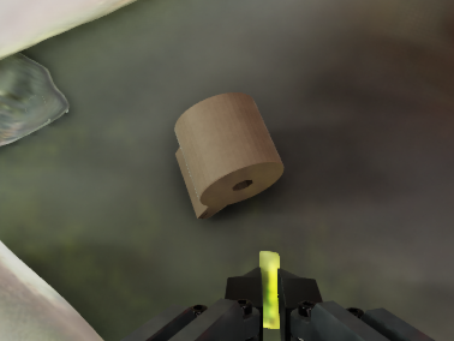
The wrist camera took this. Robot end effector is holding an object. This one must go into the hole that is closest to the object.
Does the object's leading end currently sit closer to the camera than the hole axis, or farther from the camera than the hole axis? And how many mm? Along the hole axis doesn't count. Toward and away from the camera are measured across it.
3 mm closer
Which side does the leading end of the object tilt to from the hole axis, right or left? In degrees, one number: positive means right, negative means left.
+22
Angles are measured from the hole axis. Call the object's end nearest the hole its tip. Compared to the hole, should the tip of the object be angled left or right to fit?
Left.
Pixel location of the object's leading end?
(268, 250)
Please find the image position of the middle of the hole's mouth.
(242, 185)
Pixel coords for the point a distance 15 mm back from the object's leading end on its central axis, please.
(269, 288)
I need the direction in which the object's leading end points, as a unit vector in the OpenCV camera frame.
[0.01, -0.87, 0.49]
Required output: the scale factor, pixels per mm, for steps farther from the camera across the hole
0.7
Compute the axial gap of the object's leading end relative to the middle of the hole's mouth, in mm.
32
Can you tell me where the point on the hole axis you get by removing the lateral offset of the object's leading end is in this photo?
(269, 252)
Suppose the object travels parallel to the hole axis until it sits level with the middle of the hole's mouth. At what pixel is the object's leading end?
(241, 183)
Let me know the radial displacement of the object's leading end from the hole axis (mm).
3
